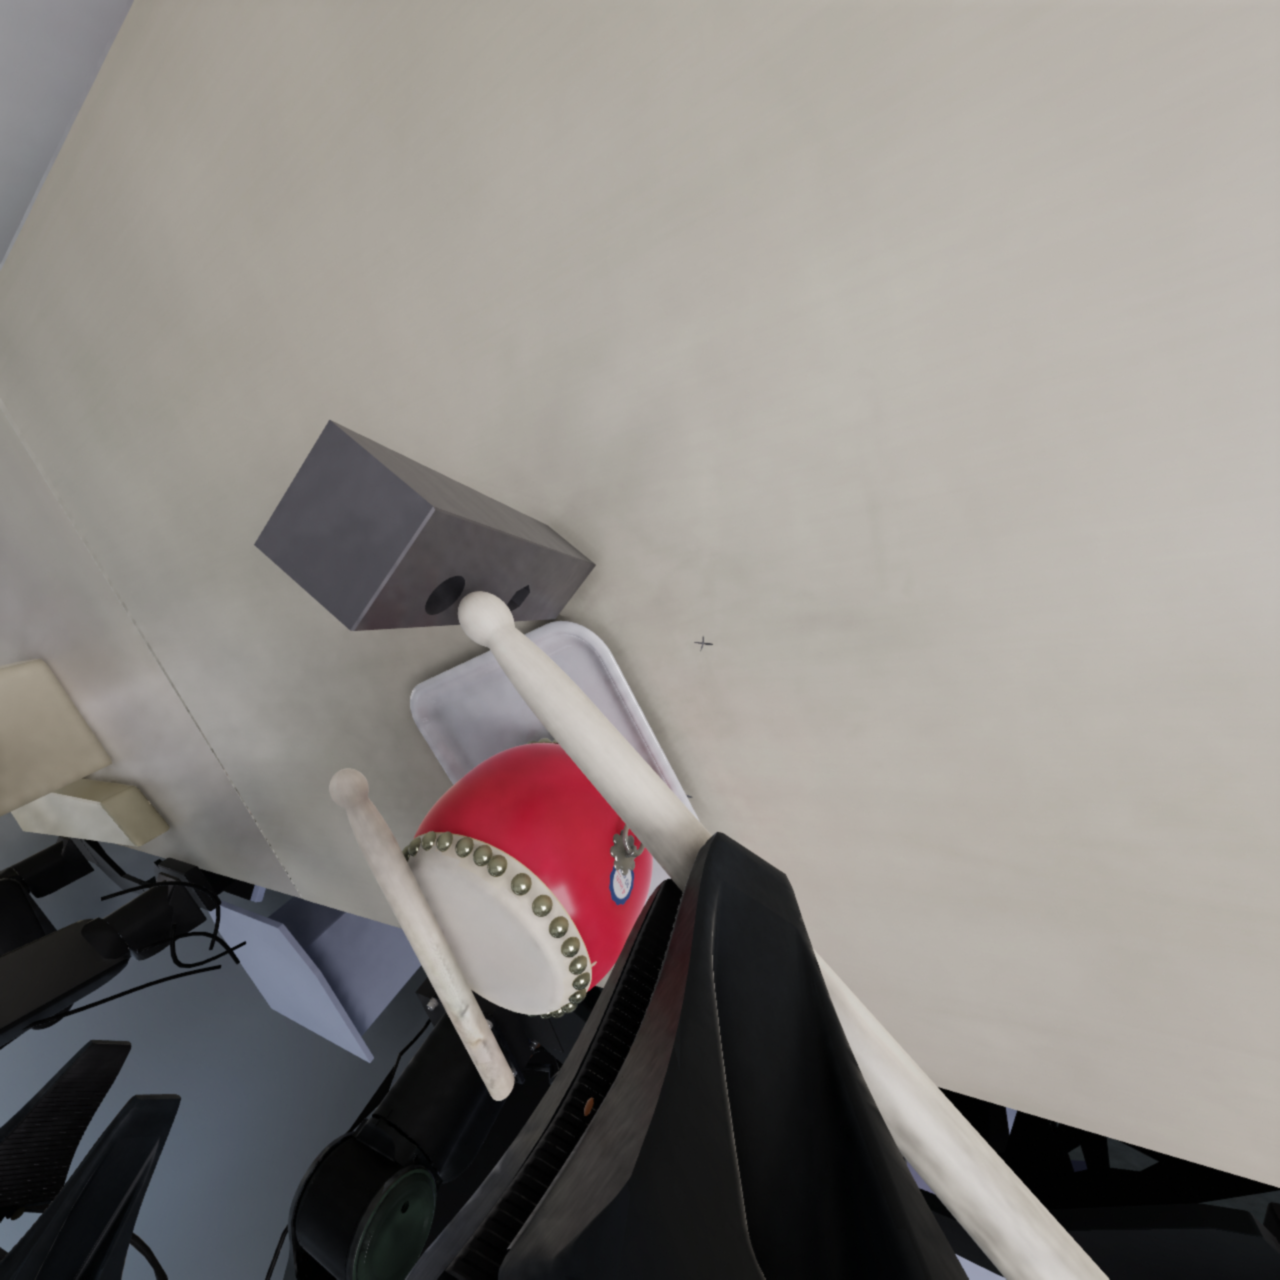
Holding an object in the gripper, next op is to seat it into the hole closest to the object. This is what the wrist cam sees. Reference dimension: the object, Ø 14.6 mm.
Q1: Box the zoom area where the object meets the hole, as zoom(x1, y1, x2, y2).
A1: zoom(380, 540, 620, 780)
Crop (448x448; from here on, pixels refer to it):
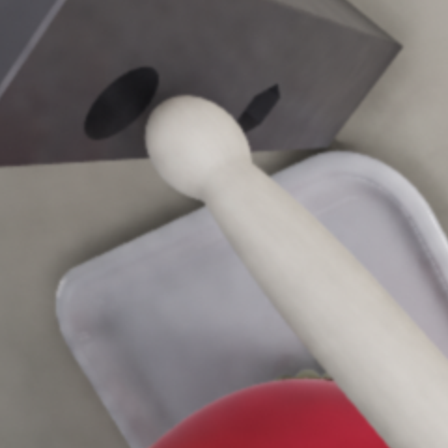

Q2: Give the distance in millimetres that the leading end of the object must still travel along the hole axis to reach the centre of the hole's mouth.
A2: 6 mm

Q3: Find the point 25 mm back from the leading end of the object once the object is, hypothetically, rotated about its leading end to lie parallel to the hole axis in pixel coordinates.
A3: [276, 204]

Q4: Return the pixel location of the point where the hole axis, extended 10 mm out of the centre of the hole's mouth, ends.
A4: [167, 141]

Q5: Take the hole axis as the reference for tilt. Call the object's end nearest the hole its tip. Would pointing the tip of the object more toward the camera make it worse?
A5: No

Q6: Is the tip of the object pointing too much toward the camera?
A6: No

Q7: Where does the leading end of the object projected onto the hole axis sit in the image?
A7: [148, 125]

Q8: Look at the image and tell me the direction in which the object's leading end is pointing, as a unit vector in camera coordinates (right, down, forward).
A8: [-0.67, -0.68, 0.29]

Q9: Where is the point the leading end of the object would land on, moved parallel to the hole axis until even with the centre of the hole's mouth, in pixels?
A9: [138, 86]

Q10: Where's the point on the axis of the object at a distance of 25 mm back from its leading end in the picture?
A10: [254, 212]

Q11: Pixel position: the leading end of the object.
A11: [164, 108]

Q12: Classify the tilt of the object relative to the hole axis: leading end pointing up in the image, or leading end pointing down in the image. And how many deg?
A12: 7° up

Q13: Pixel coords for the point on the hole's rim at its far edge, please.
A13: [138, 116]

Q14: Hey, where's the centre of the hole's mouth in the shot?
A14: [122, 103]

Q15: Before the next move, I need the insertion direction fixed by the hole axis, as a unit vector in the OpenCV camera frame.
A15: [-0.77, -0.63, 0.09]

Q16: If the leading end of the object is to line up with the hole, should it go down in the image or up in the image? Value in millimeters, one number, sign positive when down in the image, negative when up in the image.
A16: 4
